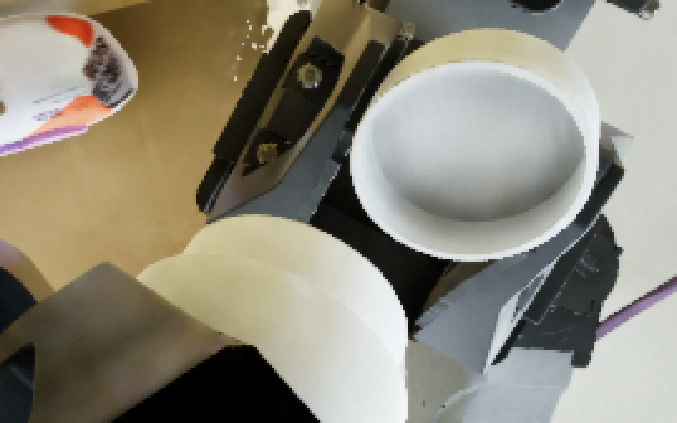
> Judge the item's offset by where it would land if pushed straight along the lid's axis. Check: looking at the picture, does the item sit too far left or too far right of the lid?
Too far left
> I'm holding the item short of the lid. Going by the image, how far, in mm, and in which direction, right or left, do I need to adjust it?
15 mm, right
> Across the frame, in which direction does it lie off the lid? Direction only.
left
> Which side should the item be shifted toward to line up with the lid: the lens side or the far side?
the lens side
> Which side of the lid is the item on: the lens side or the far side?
the far side
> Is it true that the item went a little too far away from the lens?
Yes
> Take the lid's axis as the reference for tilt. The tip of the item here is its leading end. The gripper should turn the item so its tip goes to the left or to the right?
So the tip goes to the left.
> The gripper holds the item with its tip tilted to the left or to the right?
The tip is tilted to the right.
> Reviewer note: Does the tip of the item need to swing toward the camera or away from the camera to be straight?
The tip needs to swing 4° away from the camera.
